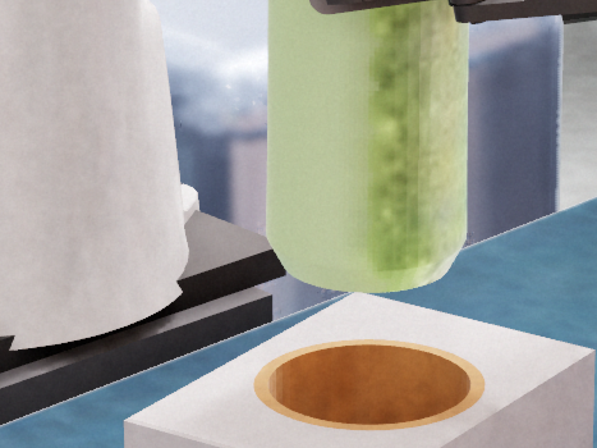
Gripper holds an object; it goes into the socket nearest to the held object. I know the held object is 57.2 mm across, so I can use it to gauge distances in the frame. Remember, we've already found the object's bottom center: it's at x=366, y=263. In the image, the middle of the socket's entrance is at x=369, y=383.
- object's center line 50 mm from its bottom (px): x=368, y=97
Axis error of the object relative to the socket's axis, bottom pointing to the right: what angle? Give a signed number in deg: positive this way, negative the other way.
-1
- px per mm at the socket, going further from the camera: 1.4
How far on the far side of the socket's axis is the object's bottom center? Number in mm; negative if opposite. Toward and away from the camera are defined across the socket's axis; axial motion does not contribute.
8.5
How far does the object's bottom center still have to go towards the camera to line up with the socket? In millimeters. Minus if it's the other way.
8.5
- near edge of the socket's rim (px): x=369, y=424
